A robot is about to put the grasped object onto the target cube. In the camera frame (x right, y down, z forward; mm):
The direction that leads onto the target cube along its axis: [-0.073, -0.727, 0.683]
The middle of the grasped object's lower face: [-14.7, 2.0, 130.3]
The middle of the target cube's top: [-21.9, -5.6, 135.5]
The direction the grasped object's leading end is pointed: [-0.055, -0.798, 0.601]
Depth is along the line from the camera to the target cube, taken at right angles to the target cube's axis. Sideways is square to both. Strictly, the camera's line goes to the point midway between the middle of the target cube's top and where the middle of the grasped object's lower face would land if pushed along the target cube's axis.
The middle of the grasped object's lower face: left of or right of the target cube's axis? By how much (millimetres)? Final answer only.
6.6 mm right
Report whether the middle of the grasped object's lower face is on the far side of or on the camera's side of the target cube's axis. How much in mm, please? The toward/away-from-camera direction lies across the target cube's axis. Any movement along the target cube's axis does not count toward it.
0.6 mm to the far side
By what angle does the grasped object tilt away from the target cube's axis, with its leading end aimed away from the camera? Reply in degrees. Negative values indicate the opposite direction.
-6
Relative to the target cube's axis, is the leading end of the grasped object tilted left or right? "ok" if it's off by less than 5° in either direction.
ok
